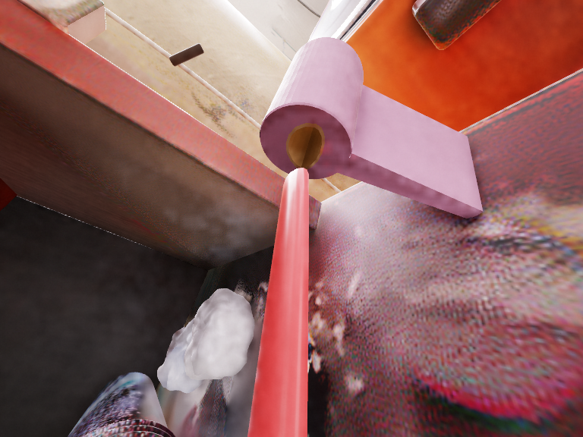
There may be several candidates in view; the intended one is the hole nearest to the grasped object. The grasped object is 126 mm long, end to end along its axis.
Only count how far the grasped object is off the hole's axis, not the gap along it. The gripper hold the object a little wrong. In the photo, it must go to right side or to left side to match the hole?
Left side
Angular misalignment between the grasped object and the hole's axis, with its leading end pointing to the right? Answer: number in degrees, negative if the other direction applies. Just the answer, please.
-8.8
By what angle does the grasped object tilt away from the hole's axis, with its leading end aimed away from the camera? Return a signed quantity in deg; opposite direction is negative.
11.5
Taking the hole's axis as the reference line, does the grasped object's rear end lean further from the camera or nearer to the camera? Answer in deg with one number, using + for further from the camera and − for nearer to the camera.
-11.5
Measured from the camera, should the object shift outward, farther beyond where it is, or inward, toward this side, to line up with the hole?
Outward
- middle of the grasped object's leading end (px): (295, 184)
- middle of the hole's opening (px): (303, 148)
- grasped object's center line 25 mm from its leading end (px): (290, 260)
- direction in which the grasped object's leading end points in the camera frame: [0.06, -0.77, 0.63]
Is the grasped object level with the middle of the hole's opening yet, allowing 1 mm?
no
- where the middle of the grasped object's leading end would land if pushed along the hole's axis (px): (309, 136)
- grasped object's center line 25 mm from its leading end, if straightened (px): (270, 264)
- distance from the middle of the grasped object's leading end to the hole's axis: 6 mm
